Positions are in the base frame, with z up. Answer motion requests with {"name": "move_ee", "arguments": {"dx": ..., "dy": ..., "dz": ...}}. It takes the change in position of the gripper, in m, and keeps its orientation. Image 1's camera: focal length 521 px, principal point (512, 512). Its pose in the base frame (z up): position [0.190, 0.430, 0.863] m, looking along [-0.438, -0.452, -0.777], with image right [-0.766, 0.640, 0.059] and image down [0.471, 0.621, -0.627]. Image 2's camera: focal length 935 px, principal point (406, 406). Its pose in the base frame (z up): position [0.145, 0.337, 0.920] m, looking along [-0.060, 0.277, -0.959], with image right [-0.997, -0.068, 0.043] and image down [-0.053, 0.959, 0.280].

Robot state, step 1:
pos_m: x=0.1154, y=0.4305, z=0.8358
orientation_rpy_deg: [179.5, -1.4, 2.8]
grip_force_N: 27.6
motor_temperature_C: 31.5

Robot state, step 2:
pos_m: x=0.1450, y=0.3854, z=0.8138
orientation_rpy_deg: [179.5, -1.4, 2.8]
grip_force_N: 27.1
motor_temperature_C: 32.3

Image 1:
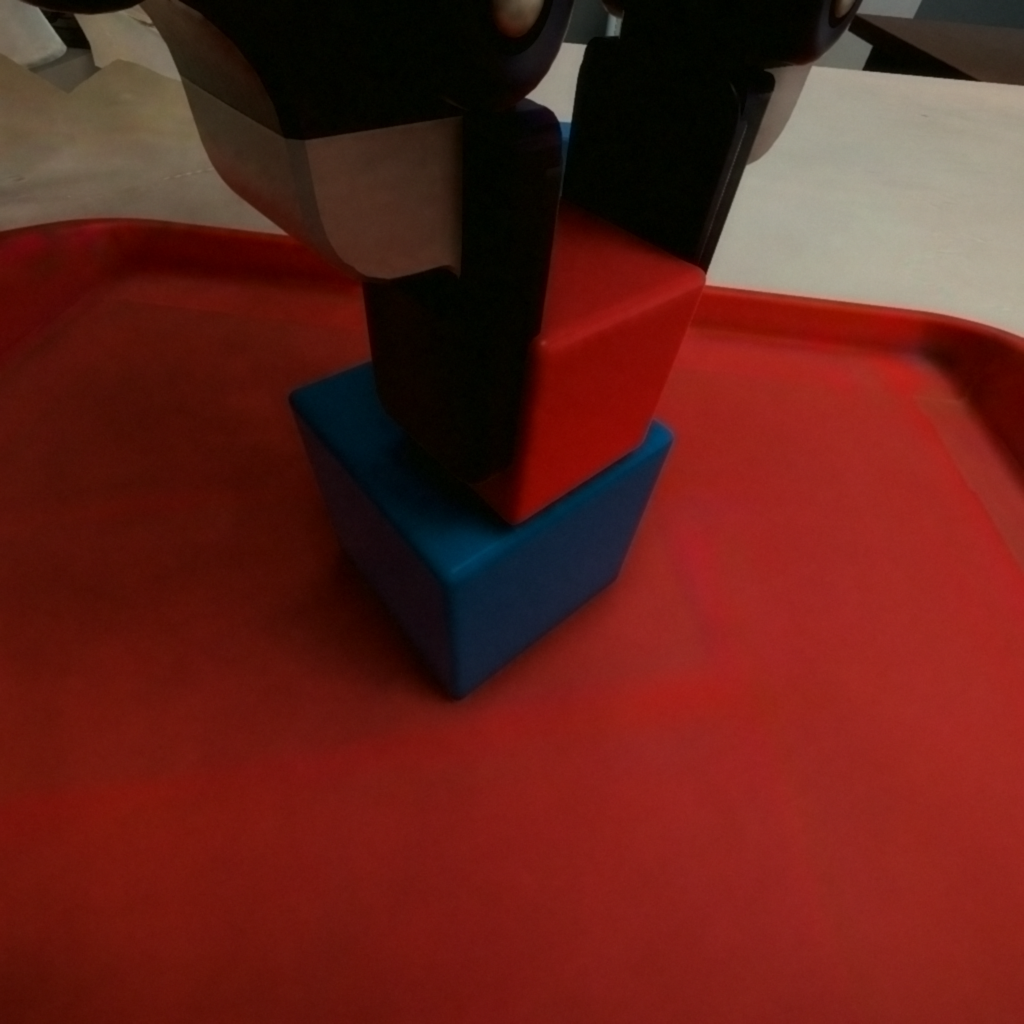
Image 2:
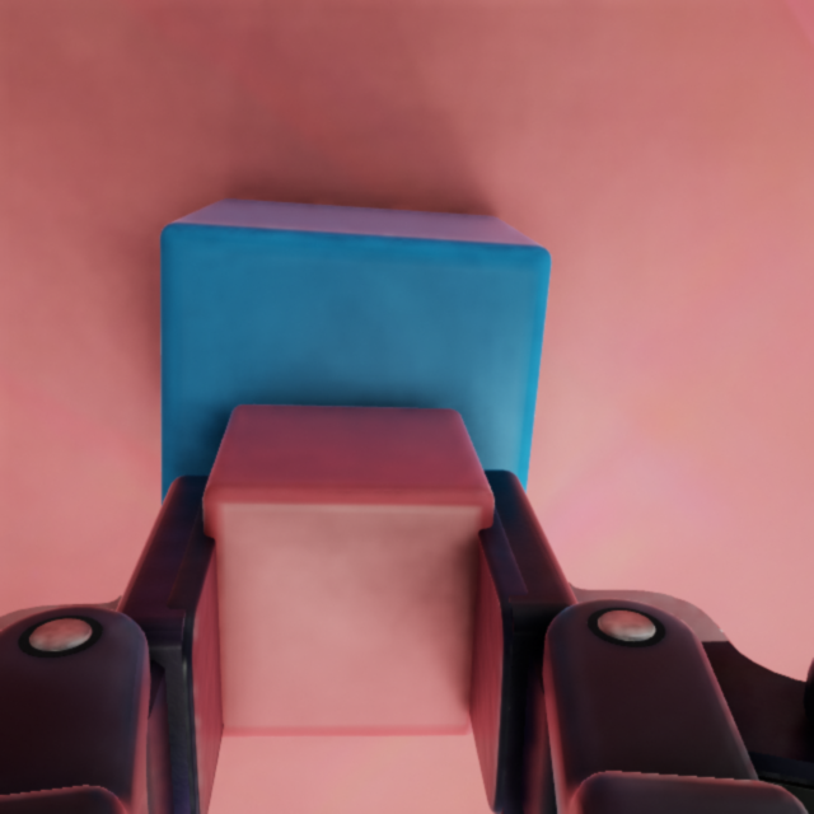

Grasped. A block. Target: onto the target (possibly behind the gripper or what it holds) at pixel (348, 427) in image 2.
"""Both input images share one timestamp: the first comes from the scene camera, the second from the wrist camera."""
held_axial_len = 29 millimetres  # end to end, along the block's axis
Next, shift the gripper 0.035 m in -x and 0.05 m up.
{"name": "move_ee", "arguments": {"dx": -0.0350, "dy": 0.0000, "dz": 0.0500}}
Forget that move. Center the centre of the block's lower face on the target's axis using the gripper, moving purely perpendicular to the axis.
{"name": "move_ee", "arguments": {"dx": 0.0000, "dy": -0.0104, "dz": 0.0000}}
